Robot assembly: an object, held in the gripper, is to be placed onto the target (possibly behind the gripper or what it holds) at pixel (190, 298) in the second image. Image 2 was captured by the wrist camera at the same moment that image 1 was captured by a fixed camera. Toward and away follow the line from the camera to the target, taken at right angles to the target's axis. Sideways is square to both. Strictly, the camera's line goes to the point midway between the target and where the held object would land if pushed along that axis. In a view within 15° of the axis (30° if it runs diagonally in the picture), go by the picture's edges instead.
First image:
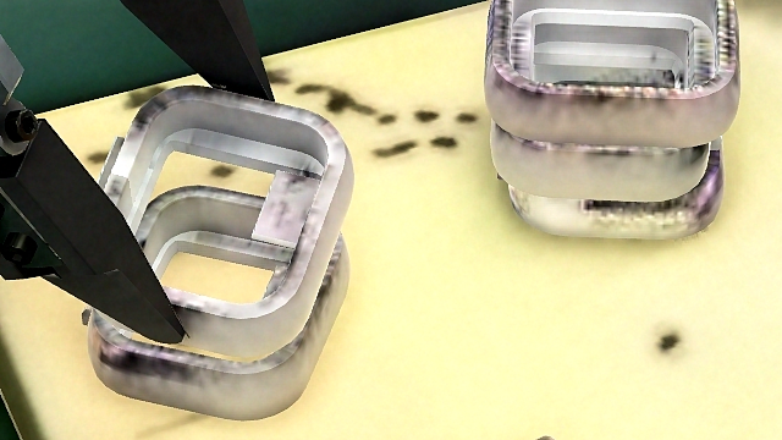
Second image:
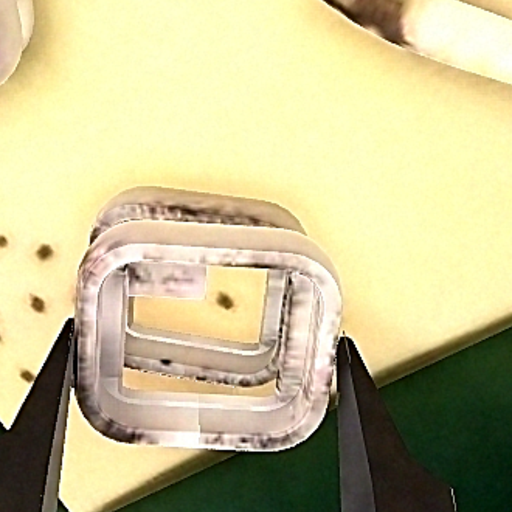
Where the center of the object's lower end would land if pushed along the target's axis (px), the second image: (219, 290)

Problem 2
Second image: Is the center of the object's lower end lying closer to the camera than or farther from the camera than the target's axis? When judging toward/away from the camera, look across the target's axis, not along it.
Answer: Closer

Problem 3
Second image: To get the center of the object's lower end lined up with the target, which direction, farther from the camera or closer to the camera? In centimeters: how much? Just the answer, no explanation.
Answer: 0.5 cm farther

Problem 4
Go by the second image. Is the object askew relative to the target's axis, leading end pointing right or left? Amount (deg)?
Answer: 11 degrees left
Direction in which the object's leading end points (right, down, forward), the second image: [-0.02, -0.31, 0.95]

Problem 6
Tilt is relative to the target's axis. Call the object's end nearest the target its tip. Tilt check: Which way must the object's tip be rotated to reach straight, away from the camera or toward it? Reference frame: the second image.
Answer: The tip must be rotated 7° toward the camera.

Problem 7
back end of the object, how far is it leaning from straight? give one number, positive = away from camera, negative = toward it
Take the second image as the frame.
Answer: -7°
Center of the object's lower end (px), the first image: (219, 234)

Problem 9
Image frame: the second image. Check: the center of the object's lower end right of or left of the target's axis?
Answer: Right

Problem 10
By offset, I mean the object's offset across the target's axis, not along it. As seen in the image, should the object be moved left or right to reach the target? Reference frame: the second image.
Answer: Left
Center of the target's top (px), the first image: (219, 276)
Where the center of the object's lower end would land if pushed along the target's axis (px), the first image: (223, 302)
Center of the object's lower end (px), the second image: (204, 325)
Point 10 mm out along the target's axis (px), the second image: (180, 318)
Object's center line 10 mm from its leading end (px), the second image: (206, 348)
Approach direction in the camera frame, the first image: [0.00, 0.73, 0.69]
